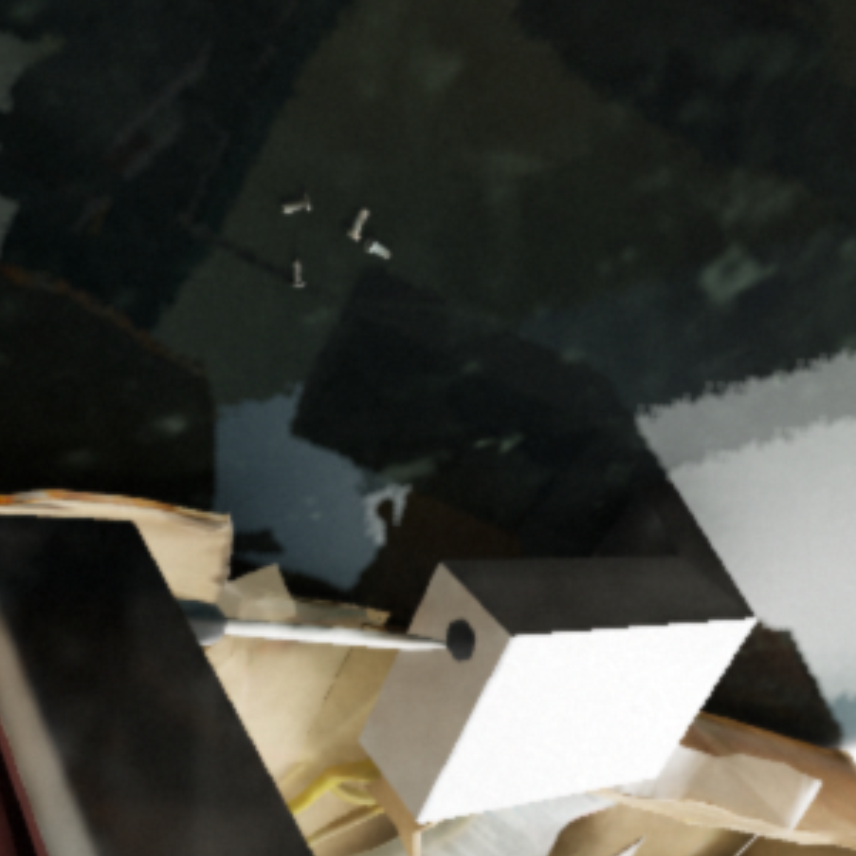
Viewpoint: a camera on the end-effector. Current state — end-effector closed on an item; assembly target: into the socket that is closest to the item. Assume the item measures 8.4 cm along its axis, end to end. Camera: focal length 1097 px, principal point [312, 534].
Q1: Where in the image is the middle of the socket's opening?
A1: [460, 640]

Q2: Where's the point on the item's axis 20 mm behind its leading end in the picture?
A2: [310, 633]

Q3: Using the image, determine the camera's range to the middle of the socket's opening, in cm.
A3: 13.9 cm

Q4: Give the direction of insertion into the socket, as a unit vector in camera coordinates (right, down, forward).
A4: [0.82, 0.00, 0.57]

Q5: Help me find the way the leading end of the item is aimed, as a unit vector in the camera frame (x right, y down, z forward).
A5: [0.82, 0.12, 0.56]

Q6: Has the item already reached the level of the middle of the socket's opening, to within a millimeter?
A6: no

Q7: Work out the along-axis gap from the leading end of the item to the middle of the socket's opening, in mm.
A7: 3 mm

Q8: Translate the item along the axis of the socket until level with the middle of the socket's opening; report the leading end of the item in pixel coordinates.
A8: [462, 643]

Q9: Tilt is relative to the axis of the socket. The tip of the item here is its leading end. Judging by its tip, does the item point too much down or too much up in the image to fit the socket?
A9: down
